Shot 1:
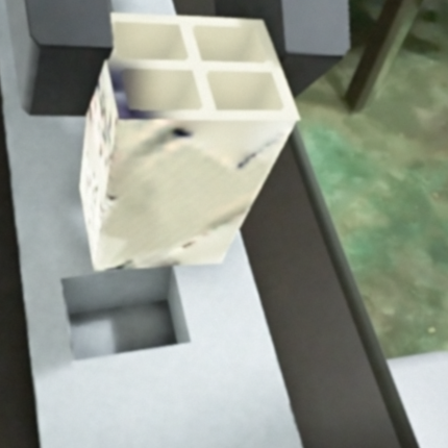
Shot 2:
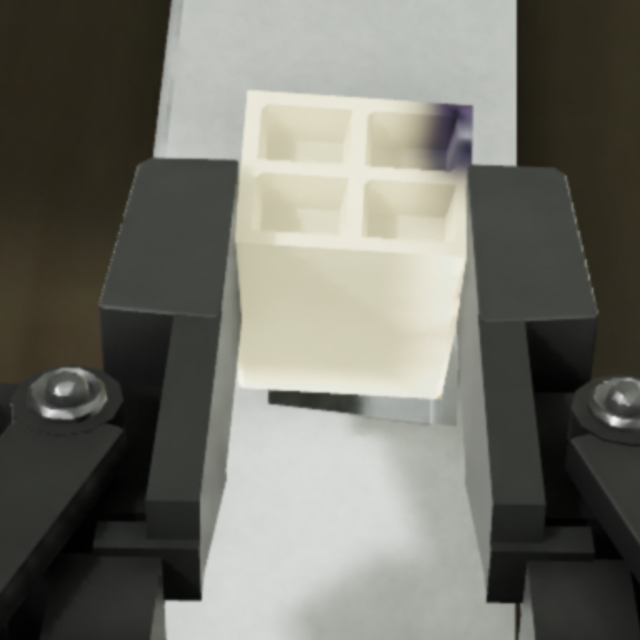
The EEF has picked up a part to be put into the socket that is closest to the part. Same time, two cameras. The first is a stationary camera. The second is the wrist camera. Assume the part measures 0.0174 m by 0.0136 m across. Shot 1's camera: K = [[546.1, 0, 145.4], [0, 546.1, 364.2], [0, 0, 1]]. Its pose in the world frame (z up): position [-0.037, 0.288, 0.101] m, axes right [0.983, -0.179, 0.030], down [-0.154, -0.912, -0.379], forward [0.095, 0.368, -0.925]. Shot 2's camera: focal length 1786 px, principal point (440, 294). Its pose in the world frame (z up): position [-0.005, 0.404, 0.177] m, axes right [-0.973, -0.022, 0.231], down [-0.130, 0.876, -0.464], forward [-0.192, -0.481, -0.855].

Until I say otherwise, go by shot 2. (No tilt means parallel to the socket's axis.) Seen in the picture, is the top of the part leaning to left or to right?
left

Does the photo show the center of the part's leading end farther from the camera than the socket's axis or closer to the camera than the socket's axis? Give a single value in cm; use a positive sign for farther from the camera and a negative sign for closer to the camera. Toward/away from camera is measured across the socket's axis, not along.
-0.6

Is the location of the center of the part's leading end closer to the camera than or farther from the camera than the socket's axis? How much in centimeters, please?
0.6 cm closer

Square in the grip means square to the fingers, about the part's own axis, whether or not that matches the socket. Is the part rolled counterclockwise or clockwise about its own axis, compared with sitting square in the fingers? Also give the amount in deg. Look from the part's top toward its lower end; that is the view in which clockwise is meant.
1° clockwise

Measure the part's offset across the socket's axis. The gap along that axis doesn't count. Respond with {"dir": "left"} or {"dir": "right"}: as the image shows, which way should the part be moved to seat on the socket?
{"dir": "right"}

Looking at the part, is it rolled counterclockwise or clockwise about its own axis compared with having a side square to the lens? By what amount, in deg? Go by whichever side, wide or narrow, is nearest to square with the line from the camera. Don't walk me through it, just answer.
2° counterclockwise

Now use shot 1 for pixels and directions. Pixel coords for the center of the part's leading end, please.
(151, 223)

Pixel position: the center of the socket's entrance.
(124, 309)

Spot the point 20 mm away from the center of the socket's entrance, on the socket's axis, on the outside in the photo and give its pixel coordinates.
(123, 231)

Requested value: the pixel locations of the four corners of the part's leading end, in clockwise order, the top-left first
(79, 184), (201, 181), (223, 262), (94, 270)

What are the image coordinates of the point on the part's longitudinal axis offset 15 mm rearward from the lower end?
(175, 138)

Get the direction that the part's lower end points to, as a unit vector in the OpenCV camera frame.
[-0.17, 0.39, 0.91]

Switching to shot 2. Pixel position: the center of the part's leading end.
(343, 323)

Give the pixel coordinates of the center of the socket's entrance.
(366, 347)

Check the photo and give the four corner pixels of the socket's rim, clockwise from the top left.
(277, 269), (459, 294), (456, 426), (267, 403)

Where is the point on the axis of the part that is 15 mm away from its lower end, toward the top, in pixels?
(351, 233)

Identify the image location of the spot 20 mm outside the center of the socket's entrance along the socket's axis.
(411, 245)

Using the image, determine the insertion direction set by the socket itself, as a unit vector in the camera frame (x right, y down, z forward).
[-0.23, 0.46, 0.86]

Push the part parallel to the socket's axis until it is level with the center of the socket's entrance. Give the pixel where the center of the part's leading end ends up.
(316, 389)

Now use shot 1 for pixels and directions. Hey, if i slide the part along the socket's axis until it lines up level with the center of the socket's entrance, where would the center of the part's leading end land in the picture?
(147, 277)
